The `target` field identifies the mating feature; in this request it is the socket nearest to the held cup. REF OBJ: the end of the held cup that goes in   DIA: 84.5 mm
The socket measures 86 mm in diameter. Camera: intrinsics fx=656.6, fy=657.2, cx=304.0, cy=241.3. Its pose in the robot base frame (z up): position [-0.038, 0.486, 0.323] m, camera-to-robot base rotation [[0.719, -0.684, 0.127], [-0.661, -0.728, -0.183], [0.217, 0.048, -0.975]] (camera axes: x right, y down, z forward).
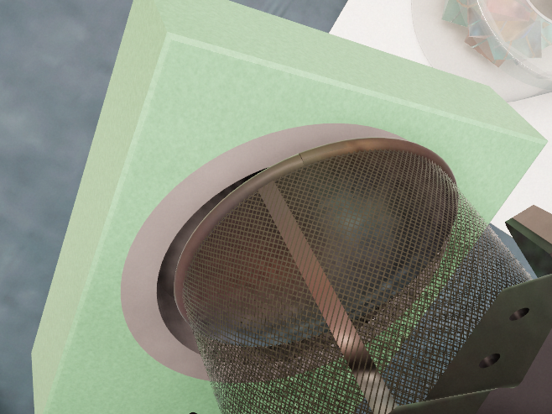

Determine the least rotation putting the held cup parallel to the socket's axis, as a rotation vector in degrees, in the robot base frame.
[-8, 3, -1]

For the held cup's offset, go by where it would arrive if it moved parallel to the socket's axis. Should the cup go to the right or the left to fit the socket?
It should go to the left.

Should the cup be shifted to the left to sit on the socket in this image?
Yes

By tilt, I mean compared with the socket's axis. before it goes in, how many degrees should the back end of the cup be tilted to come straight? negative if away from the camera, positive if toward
+8.8°

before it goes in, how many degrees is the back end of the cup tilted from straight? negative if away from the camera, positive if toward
-8.8°

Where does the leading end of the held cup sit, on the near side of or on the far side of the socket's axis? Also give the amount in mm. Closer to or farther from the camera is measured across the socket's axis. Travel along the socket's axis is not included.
Near side, 15.4 mm

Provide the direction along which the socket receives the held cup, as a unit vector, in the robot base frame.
[0.29, 0.56, -0.77]
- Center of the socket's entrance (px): (296, 272)
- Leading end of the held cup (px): (320, 251)
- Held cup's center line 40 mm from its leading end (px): (381, 371)
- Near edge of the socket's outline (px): (246, 176)
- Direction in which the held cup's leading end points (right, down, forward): [-0.36, -0.74, 0.57]
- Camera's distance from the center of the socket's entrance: 20.4 cm
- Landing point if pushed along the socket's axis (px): (308, 228)
